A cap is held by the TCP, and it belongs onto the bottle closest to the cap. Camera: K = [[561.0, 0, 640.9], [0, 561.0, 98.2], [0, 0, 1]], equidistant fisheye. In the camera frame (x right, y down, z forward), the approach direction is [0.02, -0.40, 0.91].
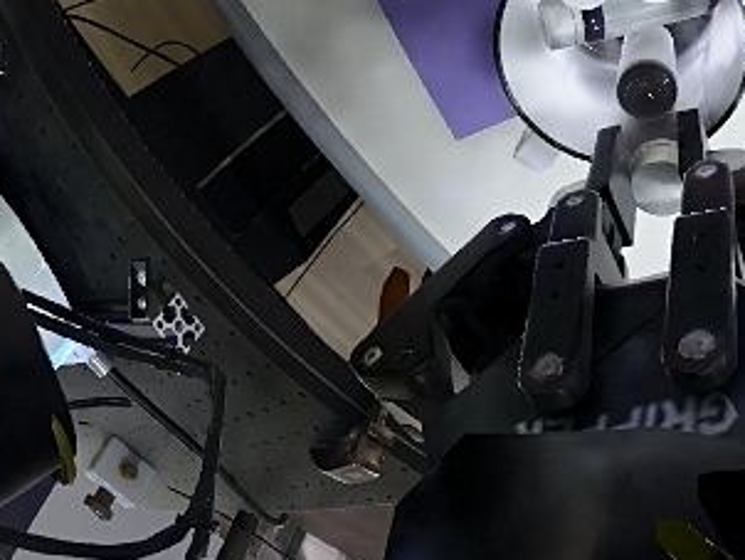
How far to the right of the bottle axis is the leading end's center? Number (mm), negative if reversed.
5.6

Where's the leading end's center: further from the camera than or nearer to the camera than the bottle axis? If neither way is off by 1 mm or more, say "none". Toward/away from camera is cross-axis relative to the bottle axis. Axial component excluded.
Further
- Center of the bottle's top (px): (646, 102)
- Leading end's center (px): (662, 167)
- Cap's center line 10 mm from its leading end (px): (662, 183)
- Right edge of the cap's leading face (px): (695, 167)
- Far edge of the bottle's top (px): (646, 121)
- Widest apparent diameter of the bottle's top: 43 px
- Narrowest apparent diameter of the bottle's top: 39 px
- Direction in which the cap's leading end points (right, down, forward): [0.03, -0.42, 0.91]
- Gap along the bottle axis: 29.4 mm
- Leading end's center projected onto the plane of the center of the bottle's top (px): (661, 127)
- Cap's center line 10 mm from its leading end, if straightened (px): (662, 183)
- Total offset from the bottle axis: 11.7 mm
